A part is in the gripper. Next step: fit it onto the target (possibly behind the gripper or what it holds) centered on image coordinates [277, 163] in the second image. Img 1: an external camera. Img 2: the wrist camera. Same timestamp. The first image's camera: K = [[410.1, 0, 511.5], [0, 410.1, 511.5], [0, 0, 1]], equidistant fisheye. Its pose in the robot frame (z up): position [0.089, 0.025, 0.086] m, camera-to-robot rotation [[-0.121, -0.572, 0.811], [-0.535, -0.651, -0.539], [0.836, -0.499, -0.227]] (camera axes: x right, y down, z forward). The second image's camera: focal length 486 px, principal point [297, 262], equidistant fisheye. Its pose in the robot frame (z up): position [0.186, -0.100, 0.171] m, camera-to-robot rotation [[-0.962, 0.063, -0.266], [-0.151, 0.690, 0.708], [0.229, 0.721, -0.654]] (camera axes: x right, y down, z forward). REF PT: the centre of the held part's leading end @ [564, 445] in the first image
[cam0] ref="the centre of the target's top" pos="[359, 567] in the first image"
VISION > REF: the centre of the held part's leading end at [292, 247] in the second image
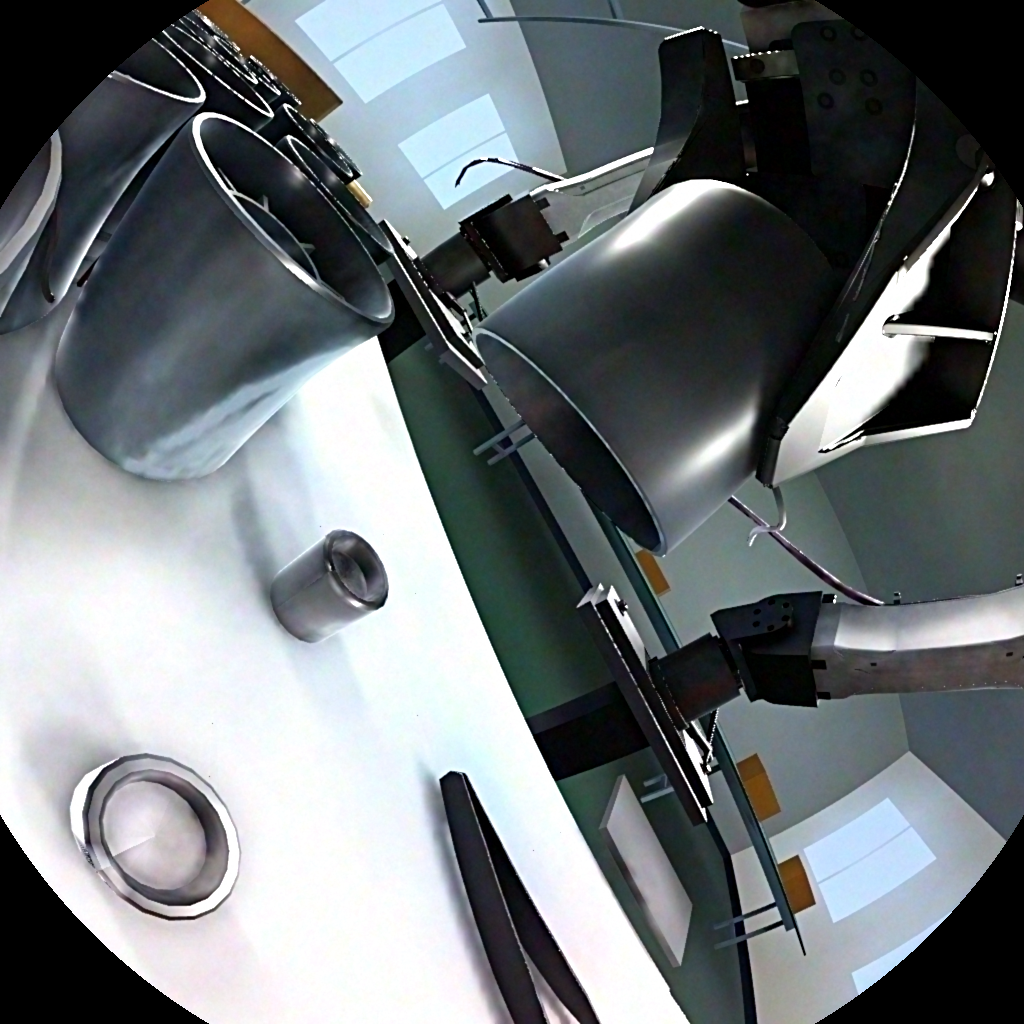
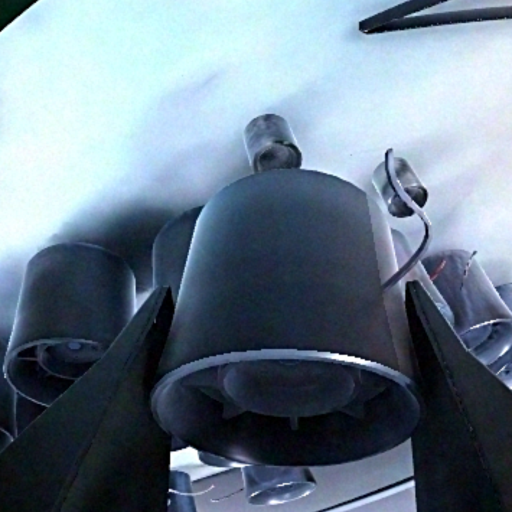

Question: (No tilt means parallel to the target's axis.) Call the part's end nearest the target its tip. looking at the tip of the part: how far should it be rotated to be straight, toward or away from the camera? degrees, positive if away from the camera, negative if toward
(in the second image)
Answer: -3°

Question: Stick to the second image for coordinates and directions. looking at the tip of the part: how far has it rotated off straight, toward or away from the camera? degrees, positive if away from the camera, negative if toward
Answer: +3°

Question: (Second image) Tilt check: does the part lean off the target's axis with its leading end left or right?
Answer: right

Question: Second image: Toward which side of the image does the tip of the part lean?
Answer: Right

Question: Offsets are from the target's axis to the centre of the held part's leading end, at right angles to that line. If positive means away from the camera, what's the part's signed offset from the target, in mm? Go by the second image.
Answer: -6.2 mm

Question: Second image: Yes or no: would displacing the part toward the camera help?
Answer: No
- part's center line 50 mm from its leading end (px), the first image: [737, 303]
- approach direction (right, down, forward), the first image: [-0.84, 0.50, 0.23]
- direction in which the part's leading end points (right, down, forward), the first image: [-0.76, 0.64, 0.05]
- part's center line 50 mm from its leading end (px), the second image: [288, 424]
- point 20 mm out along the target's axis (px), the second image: [290, 200]
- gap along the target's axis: 44.6 mm
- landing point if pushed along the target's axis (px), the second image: [262, 153]
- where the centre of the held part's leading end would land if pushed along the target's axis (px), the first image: [378, 561]
